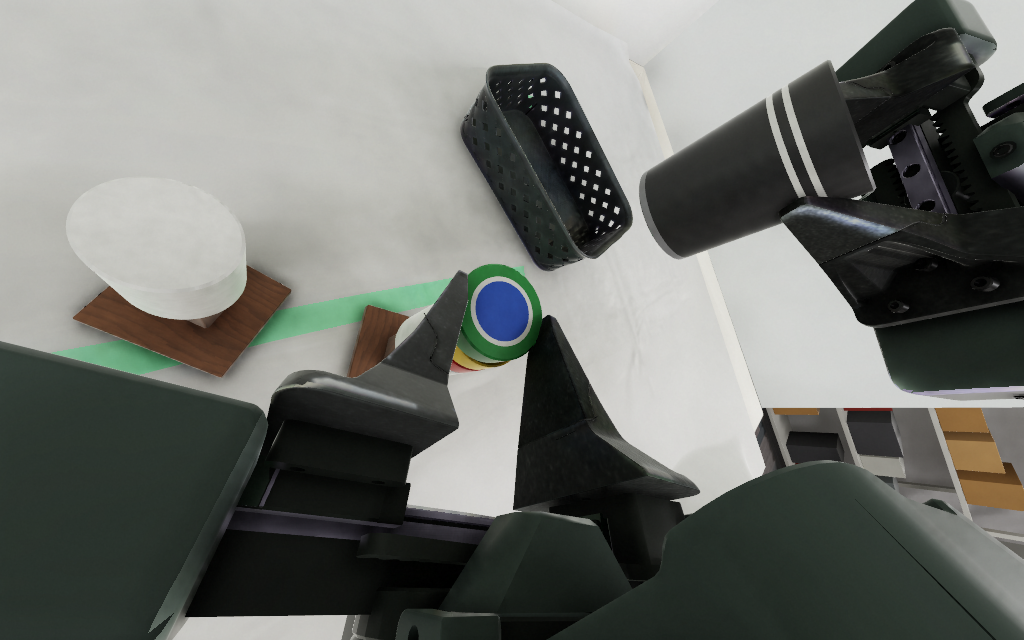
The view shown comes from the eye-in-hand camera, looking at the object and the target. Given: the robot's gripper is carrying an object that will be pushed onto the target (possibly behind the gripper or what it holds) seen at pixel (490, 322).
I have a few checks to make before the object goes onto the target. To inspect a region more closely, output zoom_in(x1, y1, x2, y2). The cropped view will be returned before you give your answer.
zoom_in(380, 210, 580, 410)
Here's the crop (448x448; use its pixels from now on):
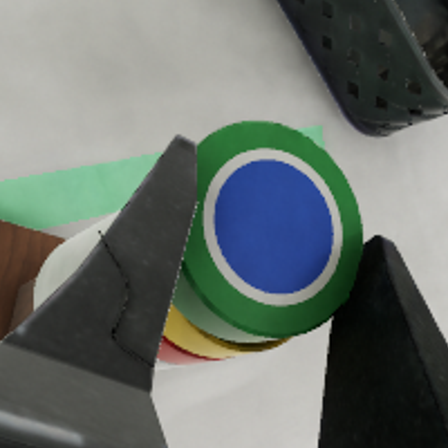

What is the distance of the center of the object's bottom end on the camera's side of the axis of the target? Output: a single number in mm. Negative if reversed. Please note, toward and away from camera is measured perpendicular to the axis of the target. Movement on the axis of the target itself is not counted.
2.1

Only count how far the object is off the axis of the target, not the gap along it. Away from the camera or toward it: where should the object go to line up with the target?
Away from it

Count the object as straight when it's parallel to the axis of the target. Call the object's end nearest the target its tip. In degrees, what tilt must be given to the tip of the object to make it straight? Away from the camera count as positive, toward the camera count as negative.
-7.1°

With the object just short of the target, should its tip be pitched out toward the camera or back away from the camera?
Out toward the camera
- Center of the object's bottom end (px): [243, 239]
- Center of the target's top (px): [248, 251]
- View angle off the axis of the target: 36.7°
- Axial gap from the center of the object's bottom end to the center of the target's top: 2.9 mm
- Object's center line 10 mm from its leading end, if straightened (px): [273, 227]
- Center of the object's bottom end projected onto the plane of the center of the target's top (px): [235, 242]
